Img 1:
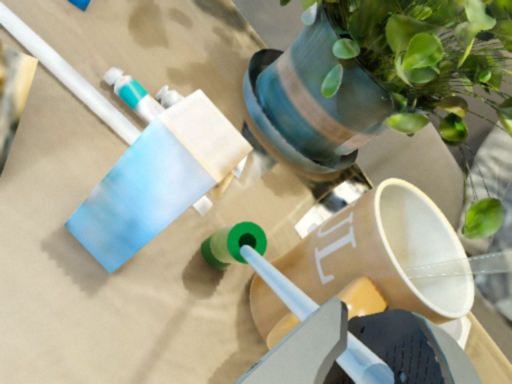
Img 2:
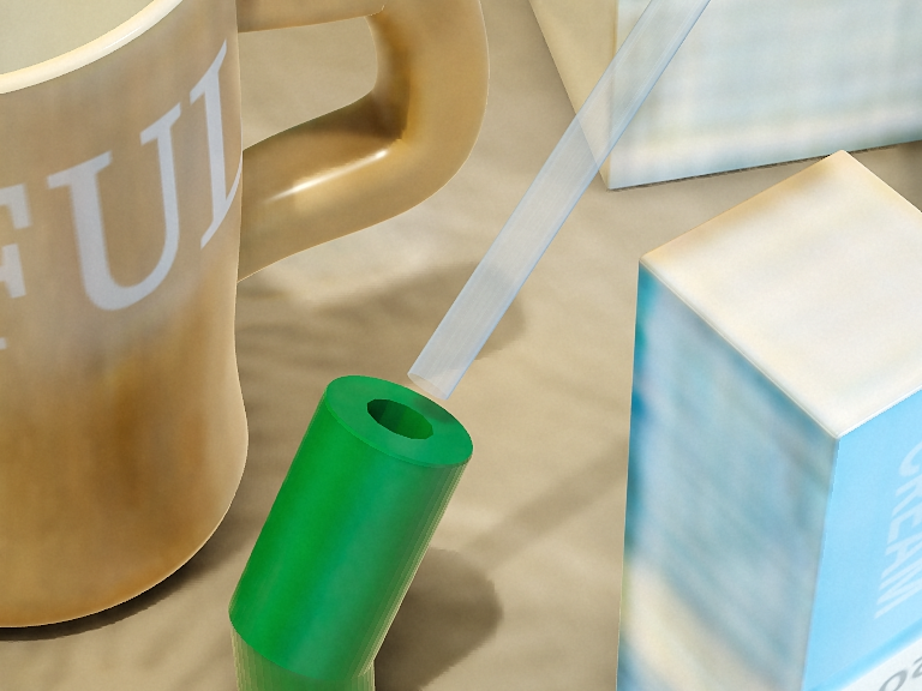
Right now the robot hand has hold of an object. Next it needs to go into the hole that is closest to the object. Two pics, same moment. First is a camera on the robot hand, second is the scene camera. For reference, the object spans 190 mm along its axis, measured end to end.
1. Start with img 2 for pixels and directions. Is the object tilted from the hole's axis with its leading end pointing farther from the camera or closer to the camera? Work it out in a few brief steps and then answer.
If it were straight, the object would be seen about 67° from end-on
It's seen about 78° from end-on
Its back end leans 78 - 67 = 11° farther from the camera, so its leading end points closer to the camera
Answer: closer

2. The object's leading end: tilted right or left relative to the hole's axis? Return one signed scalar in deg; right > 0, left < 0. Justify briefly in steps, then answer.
Leading end at (427, 386)
50 mm back along its center line: (593, 132)
If it were straight, that would be at (551, 121)
The difference has a component of 44.1 px right
At about 6.29 px/mm, that's 44.1 / 6.29 = 7.0 mm
Its back end leans asin(7.0 / 50) = 8° that way, so its leading end points left
Answer: -8

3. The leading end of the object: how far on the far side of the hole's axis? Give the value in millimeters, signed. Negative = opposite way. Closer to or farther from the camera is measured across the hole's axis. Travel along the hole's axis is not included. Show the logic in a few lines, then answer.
Img 2: leading end at (427, 386), hole at (400, 418)
Img 1: leading end at (246, 251), hole at (247, 242)
Let g be the gap along the axis, d the offset away from img 2's camera, and s the offset to the right in img 2
s ≈ 1.8 mm
In img 2 it looks 6.8 mm out along the axis: 0.91 g + 0.41 d = 6.8
In img 1 it looks 5.3 mm across the axis (down is positive): 0.98 d - 0.22 s = 5.3
Solving: g = 4.9 mm, d = 5.8 mm
Answer: +5.8

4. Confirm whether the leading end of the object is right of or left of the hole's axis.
right

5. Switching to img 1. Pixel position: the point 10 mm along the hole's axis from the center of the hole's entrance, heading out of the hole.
(252, 241)

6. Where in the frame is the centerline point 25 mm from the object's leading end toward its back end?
(252, 257)

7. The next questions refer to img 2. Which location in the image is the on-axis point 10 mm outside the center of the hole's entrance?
(423, 367)

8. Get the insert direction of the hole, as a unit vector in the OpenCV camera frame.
[-0.39, 0.84, 0.37]

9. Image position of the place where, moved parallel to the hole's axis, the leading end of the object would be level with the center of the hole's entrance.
(416, 410)

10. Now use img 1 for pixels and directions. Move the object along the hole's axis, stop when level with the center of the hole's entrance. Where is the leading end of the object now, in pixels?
(243, 251)
